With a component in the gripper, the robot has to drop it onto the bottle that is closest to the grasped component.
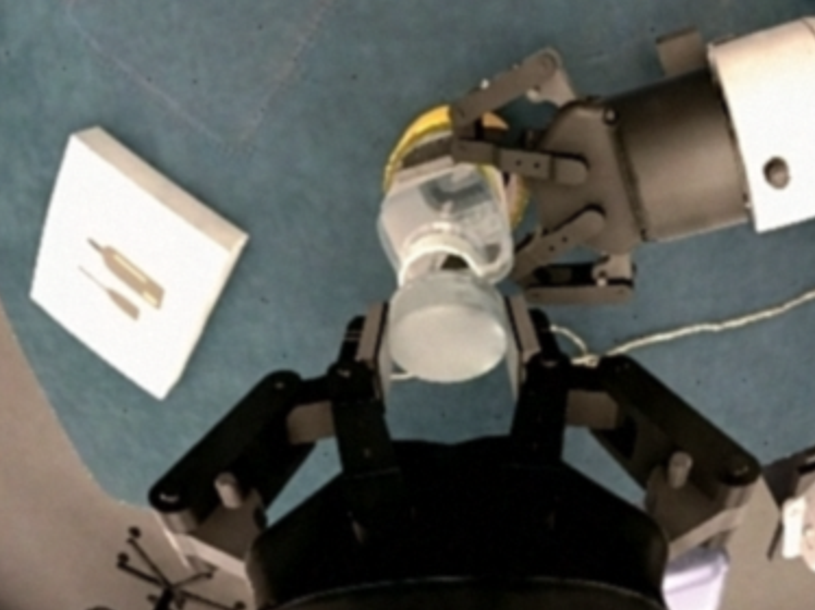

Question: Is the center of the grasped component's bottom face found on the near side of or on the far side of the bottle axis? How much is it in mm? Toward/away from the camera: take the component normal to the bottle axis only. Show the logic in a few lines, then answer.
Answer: Leading end at [446, 310], bottle at [440, 284]
Gap along the axis ≈ 30.9 mm
Pushed straight on, it lands at [450, 271]
Its miss has a component of 13.6 px to the near side
Scale that way ≈ 2.11 px/mm
Offset = 13.6 / 2.11 = 6.4 mm
Final answer: 6.4 mm to the near side
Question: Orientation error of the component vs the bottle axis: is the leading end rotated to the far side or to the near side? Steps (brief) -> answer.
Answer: If it were straight, the component would be seen about 32° from end-on
It's seen about 46° from end-on
Its back end leans 46 - 32 = 14° to the far side, so its leading end points to the near side
Final answer: Near side
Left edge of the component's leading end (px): [389, 307]
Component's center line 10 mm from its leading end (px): [447, 331]
